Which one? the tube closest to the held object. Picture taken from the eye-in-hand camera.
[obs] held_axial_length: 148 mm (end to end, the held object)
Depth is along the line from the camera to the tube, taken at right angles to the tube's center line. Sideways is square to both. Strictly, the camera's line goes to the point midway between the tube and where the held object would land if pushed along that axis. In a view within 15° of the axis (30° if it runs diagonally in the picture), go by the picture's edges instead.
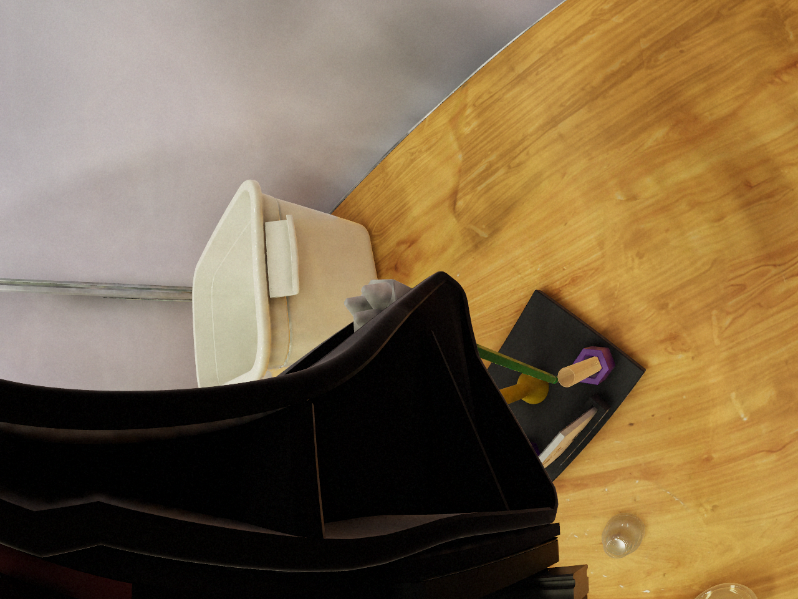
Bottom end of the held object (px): (555, 380)
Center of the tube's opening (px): (566, 377)
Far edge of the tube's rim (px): (559, 380)
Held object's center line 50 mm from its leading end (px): (518, 366)
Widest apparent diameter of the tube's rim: 17 px
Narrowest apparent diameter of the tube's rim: 15 px
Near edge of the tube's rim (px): (573, 374)
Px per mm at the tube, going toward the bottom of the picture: 1.6
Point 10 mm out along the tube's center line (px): (560, 379)
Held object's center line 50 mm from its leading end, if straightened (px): (516, 395)
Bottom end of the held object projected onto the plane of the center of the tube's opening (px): (564, 376)
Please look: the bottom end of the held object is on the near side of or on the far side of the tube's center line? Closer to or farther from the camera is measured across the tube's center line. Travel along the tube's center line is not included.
Far side
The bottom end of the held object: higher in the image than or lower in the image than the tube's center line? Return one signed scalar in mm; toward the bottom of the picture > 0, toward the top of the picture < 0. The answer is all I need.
-0.9
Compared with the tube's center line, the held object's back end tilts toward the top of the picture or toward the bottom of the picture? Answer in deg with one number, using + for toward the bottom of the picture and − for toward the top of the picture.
-15
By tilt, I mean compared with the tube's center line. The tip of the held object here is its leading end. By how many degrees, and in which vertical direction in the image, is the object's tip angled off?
15° down
